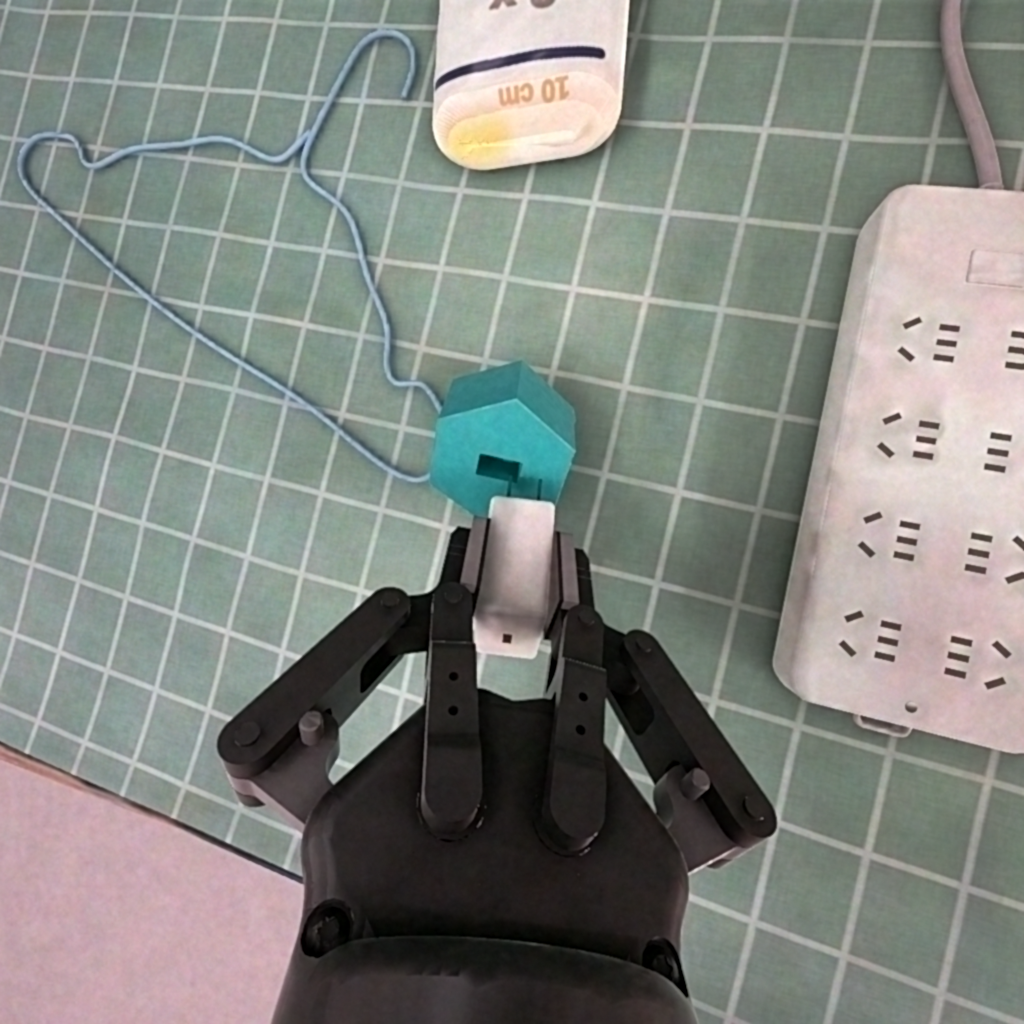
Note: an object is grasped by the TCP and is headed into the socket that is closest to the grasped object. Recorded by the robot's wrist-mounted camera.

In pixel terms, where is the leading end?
[525, 481]
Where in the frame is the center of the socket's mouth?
[499, 468]
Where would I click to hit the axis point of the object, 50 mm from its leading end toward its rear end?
[513, 584]
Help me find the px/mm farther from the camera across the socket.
1.9
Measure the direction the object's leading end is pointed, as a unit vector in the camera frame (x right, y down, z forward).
[0.10, -0.81, 0.58]
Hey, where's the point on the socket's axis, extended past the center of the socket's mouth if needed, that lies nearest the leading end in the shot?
[498, 471]
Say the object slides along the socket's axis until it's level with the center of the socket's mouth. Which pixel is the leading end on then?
[525, 478]
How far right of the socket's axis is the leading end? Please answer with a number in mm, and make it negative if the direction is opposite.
+11.9
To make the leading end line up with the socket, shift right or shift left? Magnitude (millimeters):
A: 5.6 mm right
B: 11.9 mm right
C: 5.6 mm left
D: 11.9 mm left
D
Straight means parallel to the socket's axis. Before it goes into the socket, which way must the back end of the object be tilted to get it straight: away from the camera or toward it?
The back end must be tilted 14° toward the camera.
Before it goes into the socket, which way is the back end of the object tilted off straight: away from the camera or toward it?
The back end is tilted 14° away from the camera.
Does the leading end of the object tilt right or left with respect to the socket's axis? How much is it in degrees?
Right, 1°
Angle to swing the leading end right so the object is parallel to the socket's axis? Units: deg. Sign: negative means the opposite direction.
-1
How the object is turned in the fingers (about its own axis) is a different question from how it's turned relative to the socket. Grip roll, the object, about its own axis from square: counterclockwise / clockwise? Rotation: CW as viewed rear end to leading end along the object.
Counterclockwise
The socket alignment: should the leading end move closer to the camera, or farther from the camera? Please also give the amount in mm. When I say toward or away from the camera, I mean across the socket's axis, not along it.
Closer, 3.4 mm
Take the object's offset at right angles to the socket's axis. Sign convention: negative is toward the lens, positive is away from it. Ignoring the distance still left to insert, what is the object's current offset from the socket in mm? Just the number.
3.4
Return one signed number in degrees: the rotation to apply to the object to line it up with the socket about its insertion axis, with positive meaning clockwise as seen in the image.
8
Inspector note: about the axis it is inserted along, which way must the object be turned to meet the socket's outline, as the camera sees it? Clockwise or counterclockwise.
clockwise
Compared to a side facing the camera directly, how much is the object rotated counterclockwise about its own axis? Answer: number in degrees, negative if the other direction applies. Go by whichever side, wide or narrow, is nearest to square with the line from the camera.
0
